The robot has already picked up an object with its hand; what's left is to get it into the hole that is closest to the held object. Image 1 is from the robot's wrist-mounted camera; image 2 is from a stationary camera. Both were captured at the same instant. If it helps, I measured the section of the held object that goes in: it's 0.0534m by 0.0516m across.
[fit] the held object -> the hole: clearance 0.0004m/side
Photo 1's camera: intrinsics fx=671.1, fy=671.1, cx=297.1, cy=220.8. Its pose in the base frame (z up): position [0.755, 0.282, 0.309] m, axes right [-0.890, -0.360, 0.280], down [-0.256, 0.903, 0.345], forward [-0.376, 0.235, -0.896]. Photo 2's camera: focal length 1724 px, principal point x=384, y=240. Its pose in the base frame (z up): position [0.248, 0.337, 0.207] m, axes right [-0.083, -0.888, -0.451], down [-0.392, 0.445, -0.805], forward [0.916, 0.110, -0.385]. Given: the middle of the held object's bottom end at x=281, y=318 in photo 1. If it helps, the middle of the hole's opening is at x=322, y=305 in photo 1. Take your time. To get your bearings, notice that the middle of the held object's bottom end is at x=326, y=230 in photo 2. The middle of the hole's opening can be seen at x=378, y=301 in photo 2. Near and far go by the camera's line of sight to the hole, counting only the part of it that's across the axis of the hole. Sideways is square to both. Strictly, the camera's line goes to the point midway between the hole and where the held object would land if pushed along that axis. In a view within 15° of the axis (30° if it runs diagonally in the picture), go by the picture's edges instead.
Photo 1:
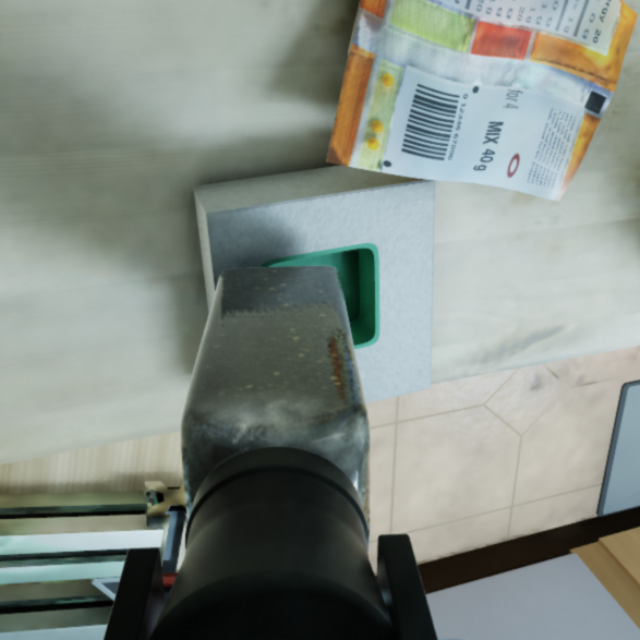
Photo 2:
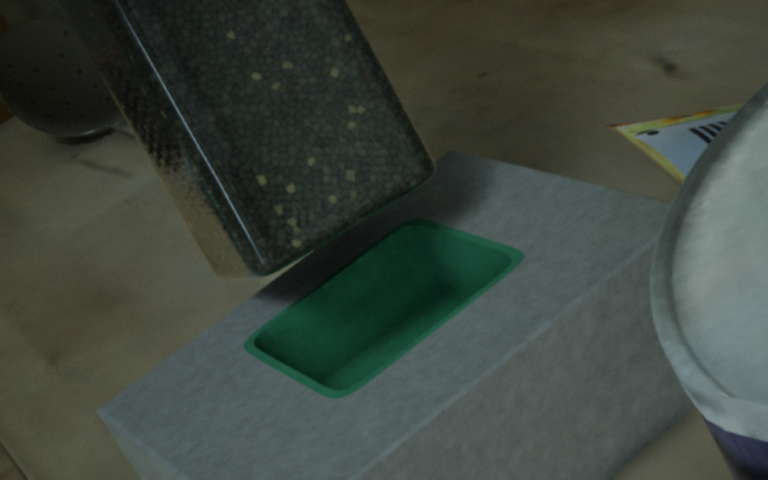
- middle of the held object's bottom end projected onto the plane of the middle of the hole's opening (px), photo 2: x=350, y=272
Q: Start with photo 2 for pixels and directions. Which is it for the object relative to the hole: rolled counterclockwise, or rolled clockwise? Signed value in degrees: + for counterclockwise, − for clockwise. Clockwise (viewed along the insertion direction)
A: -2
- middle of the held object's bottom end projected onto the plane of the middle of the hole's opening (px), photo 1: x=274, y=305
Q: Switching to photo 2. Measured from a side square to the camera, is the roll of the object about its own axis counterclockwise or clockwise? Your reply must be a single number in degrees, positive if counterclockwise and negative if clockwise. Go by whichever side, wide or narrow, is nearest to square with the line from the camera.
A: +15
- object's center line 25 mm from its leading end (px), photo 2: x=276, y=141
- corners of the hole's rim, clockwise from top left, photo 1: x=262, y=265, x=374, y=245, x=375, y=341, x=270, y=363
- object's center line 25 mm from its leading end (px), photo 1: x=280, y=344
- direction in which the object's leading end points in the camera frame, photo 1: [-0.01, -0.29, 0.96]
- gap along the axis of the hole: 13 mm
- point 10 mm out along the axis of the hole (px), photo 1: x=328, y=315
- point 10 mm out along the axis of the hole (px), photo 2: x=358, y=268
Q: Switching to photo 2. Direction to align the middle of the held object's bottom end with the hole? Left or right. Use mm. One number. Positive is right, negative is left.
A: +2
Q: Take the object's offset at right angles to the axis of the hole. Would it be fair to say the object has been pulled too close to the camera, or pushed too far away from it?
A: pushed
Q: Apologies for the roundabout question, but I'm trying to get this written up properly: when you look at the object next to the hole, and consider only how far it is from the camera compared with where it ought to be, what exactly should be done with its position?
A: Move it closer to the camera
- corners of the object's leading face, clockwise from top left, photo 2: x=217, y=284, x=379, y=188, x=445, y=172, x=265, y=280
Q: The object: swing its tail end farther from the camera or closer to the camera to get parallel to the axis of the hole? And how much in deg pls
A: 16° closer
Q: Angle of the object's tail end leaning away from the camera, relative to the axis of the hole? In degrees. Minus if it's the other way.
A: +16
